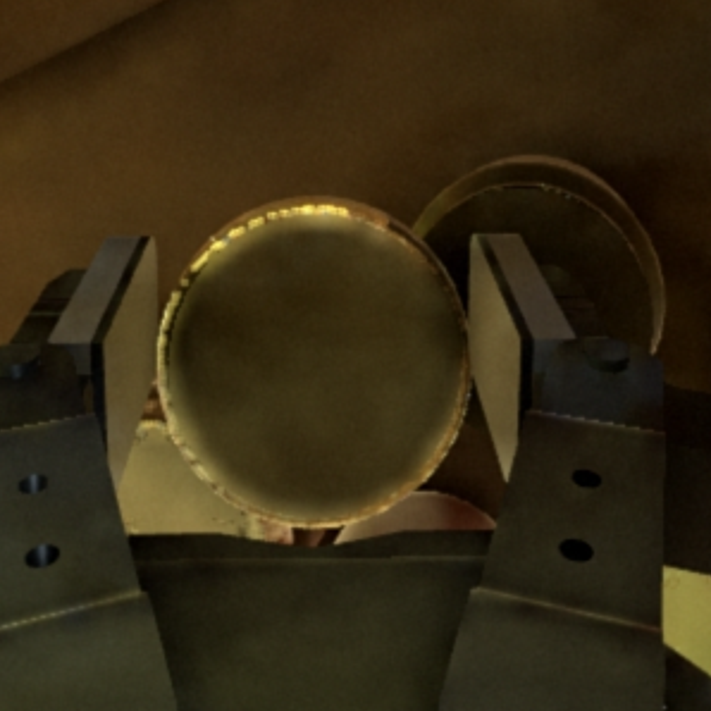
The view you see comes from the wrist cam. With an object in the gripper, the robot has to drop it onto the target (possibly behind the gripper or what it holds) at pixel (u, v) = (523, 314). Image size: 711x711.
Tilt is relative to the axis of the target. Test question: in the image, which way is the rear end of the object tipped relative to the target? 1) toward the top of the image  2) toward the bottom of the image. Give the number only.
1
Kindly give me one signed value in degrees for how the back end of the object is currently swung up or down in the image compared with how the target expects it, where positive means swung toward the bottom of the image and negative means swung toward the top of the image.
-3°
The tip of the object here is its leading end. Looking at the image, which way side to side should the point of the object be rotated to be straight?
Right
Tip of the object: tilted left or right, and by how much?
Left by 13°
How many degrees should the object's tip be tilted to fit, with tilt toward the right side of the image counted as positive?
13°
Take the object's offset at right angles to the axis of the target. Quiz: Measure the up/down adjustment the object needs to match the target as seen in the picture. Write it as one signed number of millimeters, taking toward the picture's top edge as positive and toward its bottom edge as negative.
+4.9 mm
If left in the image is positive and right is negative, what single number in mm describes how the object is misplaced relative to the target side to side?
+33.7 mm
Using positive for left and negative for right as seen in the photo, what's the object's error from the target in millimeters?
+33.7 mm
